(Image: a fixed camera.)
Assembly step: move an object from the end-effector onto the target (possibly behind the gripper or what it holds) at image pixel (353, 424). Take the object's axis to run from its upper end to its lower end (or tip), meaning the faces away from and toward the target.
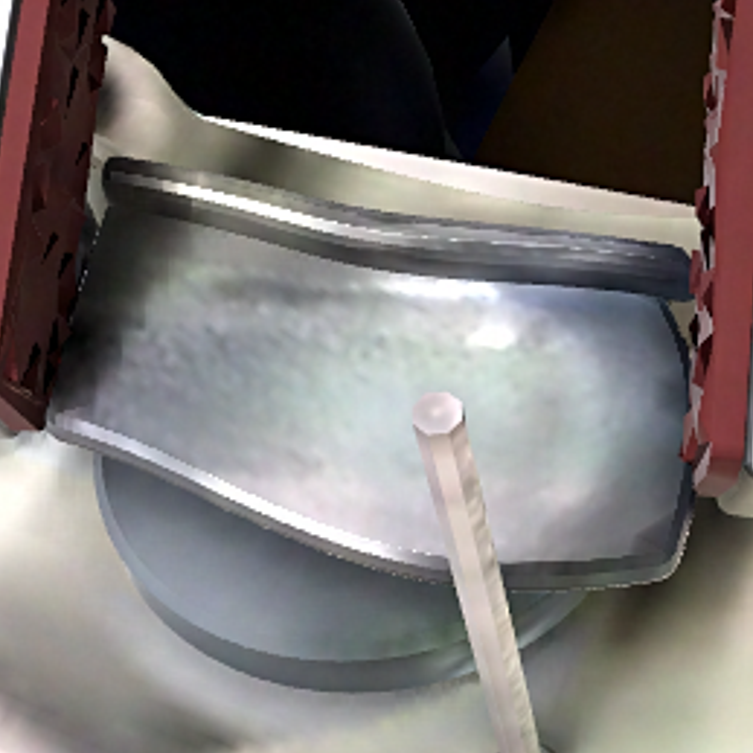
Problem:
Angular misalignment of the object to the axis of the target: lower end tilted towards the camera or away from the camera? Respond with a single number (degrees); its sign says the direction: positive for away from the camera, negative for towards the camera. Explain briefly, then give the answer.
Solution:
Lower end at [353, 386]
10 mm back along its center line: [352, 291]
If it were straight, that would be at [332, 305]
The difference has a component of 9.7 px away from the camera
At about 11.07 px/mm, that's 9.7 / 11.07 = 0.9 mm
Its upper end leans asin(0.9 / 10) = 5° that way, so its lower end points towards the camera
Answer: -5
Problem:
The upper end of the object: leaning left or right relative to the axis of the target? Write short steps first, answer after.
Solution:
Lower end at [353, 386]
10 mm back along its center line: [352, 291]
If it were straight, that would be at [332, 305]
The difference has a component of 22.8 px right
At about 14.27 px/mm, that's 22.8 / 14.27 = 1.6 mm
Its upper end leans asin(1.6 / 10) = 9° that way, so its lower end points left
Answer: right
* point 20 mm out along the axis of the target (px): [309, 261]
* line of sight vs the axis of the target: 35°
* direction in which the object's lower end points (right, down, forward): [0.11, 0.71, 0.70]
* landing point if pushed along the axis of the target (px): [363, 422]
